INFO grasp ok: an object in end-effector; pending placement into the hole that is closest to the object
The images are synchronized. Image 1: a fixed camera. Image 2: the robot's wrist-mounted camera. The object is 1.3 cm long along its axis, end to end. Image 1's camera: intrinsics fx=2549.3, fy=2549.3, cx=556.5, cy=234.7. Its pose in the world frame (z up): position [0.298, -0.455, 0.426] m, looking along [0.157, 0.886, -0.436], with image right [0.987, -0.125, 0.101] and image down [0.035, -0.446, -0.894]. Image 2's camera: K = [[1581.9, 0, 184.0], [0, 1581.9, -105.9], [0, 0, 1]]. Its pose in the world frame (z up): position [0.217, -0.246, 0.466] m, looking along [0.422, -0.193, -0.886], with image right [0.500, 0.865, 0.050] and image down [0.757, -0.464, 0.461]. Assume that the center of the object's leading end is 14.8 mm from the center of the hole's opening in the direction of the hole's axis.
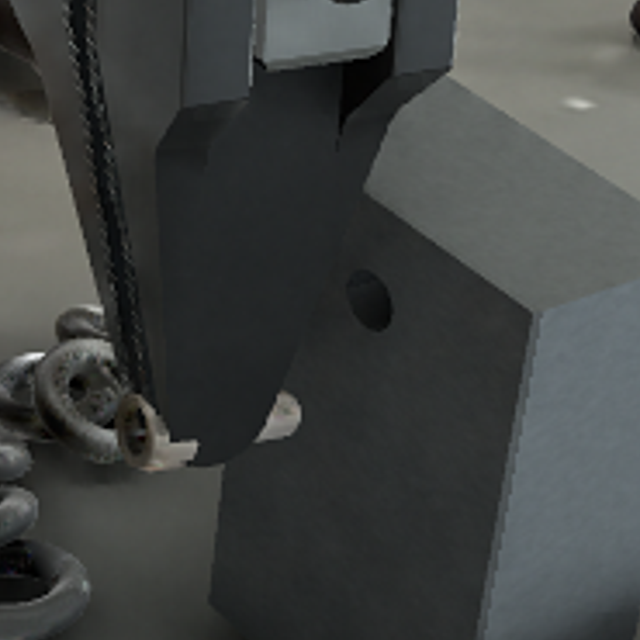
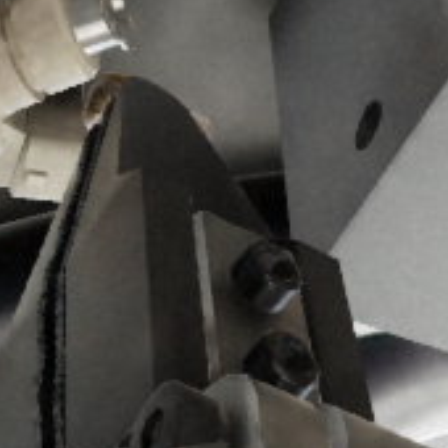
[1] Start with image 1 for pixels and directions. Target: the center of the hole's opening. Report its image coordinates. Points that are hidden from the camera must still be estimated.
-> (369, 300)

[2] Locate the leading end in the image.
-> (291, 411)

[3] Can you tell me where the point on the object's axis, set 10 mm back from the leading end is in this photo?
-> (175, 425)

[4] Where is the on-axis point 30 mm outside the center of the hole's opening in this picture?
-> (51, 401)

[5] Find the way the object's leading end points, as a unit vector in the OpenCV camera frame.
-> [0.77, -0.05, 0.63]

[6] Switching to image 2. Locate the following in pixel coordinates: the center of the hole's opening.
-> (368, 124)

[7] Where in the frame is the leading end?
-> (205, 138)

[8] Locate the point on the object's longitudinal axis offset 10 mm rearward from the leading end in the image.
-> (125, 109)

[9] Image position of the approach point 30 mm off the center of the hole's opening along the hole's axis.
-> (107, 31)

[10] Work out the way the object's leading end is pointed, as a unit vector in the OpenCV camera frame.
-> [0.84, 0.36, 0.40]

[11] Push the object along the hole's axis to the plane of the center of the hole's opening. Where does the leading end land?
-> (328, 180)

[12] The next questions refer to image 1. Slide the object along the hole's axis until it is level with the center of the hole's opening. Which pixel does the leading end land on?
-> (440, 360)

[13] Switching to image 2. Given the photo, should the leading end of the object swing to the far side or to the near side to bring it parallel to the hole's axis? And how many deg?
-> Near side, 10°

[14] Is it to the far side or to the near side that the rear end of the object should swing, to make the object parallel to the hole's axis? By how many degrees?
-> Far side, 10°

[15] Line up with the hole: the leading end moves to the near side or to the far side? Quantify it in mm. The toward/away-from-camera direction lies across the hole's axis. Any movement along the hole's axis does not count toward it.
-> Near side, 5.8 mm

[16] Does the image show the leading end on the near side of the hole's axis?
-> No

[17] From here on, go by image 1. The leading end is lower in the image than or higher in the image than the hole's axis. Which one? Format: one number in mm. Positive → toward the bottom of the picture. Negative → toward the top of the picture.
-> 6.3

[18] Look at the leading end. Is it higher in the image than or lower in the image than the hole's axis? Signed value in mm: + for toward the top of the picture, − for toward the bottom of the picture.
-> -6.3
